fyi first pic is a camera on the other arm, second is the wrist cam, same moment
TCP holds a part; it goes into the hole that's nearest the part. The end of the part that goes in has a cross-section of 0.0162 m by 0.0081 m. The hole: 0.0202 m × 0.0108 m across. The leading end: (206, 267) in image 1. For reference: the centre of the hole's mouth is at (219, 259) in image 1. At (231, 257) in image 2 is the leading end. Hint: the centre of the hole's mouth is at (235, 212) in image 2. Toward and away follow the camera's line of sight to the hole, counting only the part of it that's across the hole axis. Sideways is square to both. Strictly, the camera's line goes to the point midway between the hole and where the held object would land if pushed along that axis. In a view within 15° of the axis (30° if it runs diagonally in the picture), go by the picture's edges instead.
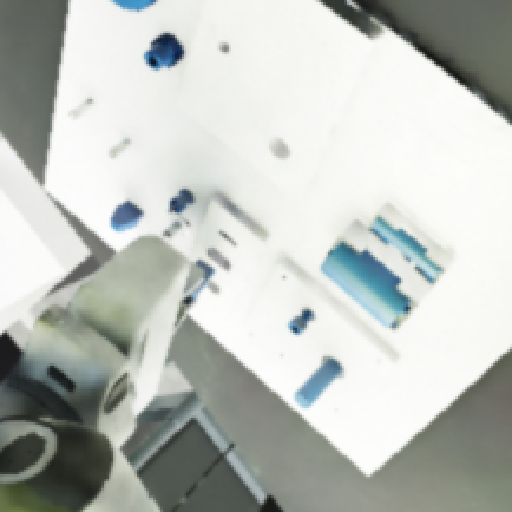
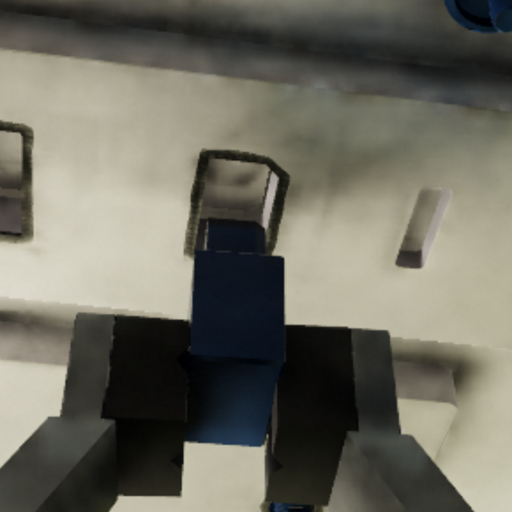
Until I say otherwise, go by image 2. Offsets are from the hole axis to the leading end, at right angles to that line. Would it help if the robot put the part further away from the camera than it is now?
Yes
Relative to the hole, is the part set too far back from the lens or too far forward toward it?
Too far forward toward the lens, 2.6 mm.
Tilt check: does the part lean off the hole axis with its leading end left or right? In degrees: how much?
0 degrees
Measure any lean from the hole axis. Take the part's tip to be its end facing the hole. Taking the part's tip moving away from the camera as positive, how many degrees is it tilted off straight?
-6°
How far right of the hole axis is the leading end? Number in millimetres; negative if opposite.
-0.5
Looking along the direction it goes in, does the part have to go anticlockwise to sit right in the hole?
No
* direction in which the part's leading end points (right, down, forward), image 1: [0.61, -0.67, 0.42]
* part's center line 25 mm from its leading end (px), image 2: (227, 408)
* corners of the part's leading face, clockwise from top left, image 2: (207, 217), (267, 222), (253, 293), (198, 289)
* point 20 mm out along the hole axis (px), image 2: (234, 309)
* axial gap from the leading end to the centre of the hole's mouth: 12.3 mm
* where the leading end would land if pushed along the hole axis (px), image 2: (232, 199)
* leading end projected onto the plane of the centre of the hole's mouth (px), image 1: (216, 257)
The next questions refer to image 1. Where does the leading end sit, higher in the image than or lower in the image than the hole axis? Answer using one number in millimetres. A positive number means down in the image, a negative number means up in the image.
-2.3
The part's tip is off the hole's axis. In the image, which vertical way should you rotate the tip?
Down
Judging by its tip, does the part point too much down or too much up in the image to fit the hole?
up
